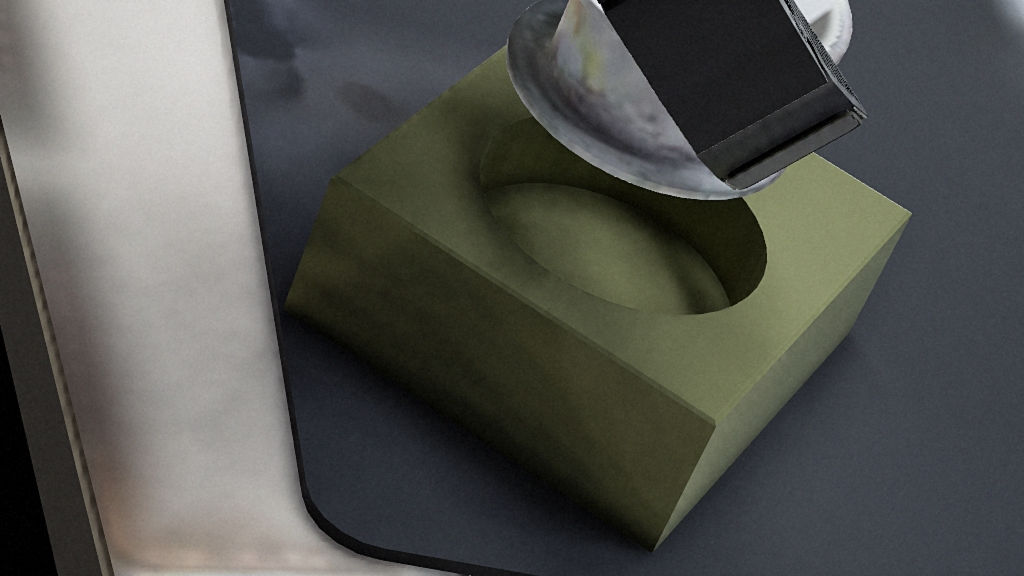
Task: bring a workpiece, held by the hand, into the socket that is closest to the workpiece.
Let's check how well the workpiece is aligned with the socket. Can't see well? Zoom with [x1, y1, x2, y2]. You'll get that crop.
[260, 0, 820, 560]
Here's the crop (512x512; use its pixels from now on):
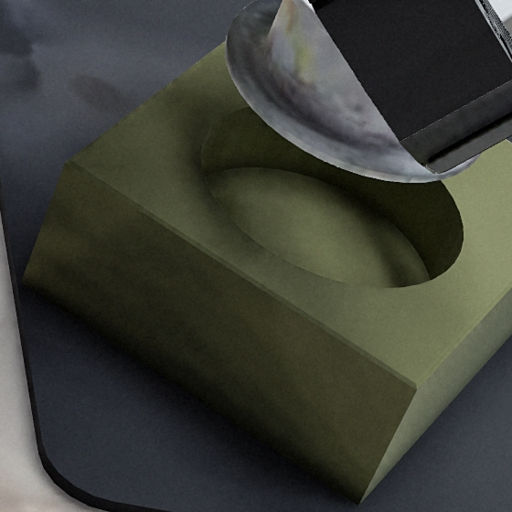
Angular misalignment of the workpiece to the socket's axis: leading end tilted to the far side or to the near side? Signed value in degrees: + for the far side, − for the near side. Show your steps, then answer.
If it were straight, the workpiece would be seen about 57° from end-on
It's seen about 54° from end-on
Its top leans 57 - 54 = 3° to the near side, so its leading end points to the far side
Final answer: +3
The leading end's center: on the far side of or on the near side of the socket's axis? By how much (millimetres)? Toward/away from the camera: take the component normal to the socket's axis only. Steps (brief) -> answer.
Leading end at (355, 90), socket at (333, 192)
Gap along the axis ≈ 22.1 mm
Pushed straight in, it lands at (319, 171)
Its miss has a component of 13.3 px to the far side
Scale that way ≈ 2.73 px/mm
Offset = 13.3 / 2.73 = 4.9 mm
Final answer: 4.9 mm to the far side
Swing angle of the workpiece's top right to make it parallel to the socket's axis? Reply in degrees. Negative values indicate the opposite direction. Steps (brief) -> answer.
Leading end at (355, 90)
10 mm back along its center line: (372, 54)
If it were straight, that would be at (372, 52)
The difference has a component of 1.0 px right
At about 4.94 px/mm, that's 1.0 / 4.94 = 0.2 mm
Its top leans asin(0.2 / 10) = 1° that way, so its leading end points left
Final answer: -1
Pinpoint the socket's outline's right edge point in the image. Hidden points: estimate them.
(461, 250)
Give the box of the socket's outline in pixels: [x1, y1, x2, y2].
[201, 103, 462, 288]
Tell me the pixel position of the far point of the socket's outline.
(364, 122)
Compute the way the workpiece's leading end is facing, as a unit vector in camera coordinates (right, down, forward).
[-0.32, 0.69, 0.64]
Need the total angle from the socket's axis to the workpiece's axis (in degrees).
3
